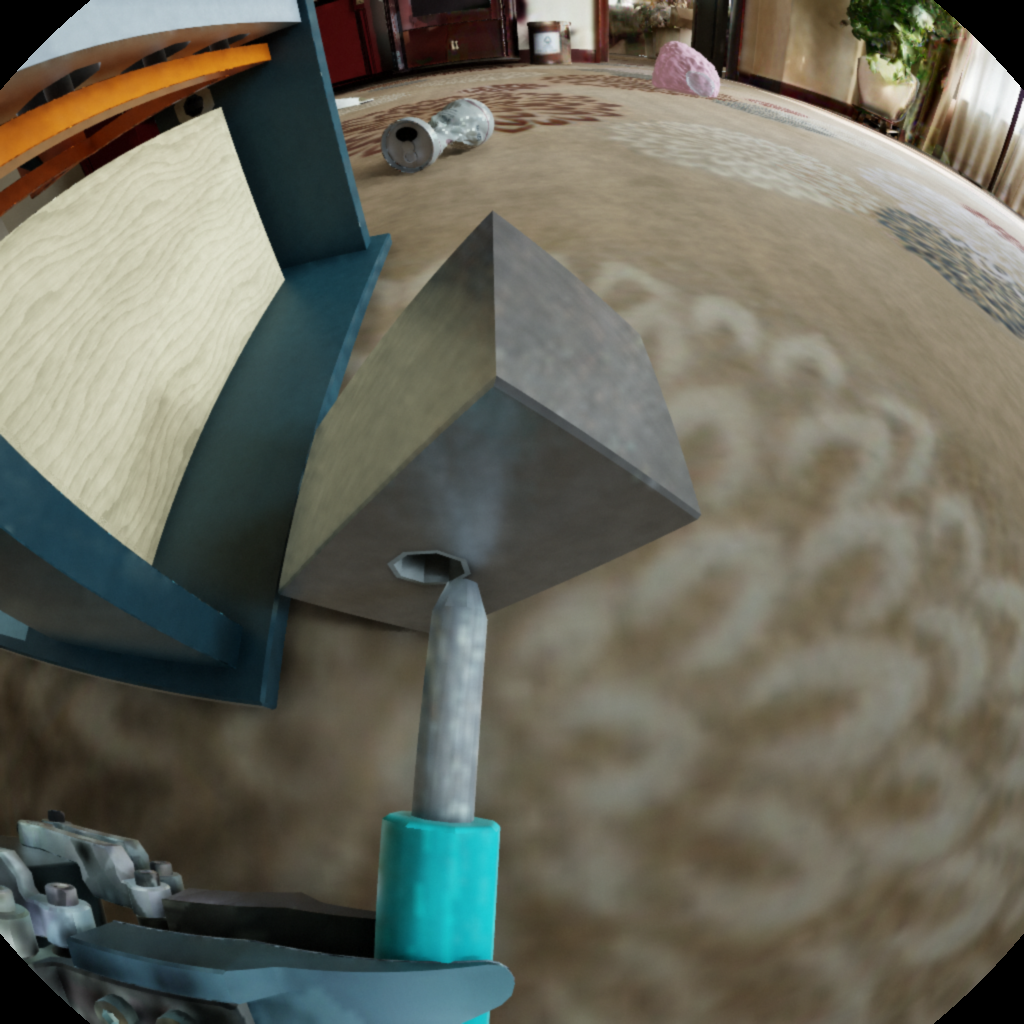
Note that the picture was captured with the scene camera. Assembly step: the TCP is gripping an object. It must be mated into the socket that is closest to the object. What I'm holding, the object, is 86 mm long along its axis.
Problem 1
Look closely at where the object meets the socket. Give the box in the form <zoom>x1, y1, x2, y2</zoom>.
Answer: <zoom>330, 520, 620, 810</zoom>
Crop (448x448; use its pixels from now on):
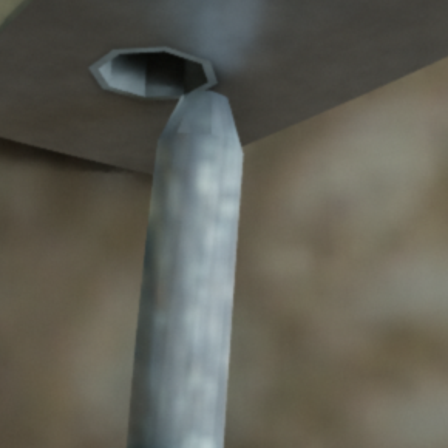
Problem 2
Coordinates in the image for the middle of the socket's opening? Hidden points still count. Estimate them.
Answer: (153, 75)
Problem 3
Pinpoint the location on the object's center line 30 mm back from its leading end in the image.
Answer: (181, 366)
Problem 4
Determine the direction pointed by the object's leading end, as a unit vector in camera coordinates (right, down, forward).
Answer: [0.05, -0.85, 0.53]
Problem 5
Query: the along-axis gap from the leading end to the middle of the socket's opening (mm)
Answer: 1.8 mm
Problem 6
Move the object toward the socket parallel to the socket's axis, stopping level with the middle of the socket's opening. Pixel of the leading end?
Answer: (206, 83)
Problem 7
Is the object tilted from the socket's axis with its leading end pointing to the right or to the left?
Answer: right
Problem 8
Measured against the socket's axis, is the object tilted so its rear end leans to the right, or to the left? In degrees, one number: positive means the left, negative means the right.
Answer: 5
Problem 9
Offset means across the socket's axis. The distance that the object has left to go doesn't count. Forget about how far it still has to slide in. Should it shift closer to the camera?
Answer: Yes
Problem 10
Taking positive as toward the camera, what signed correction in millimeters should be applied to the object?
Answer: +1.6 mm
